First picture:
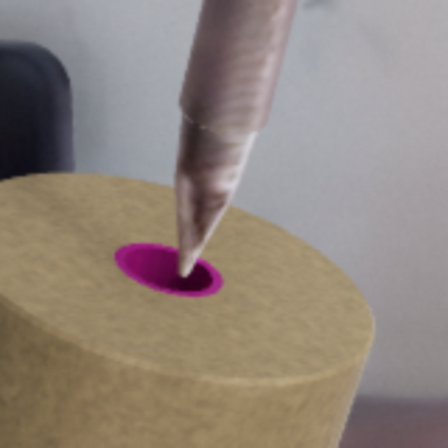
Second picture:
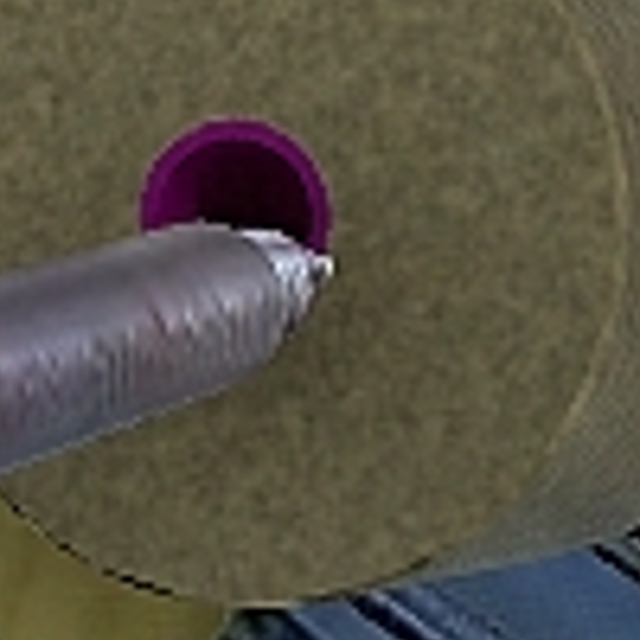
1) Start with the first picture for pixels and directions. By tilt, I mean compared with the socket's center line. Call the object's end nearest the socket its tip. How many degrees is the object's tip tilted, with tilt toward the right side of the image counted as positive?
3°
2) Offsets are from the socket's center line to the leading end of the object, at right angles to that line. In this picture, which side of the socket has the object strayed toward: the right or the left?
It has strayed toward the right.
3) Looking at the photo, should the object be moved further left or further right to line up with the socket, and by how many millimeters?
Further left, 1.7 mm
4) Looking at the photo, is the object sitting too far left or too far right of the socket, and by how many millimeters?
Too far right, 1.7 mm
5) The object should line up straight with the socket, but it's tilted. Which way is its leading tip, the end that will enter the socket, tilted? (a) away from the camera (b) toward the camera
a
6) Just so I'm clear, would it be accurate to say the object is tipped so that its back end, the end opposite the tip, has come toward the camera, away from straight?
Yes
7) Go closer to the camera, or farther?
Farther.
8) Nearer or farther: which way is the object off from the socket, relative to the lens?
Nearer
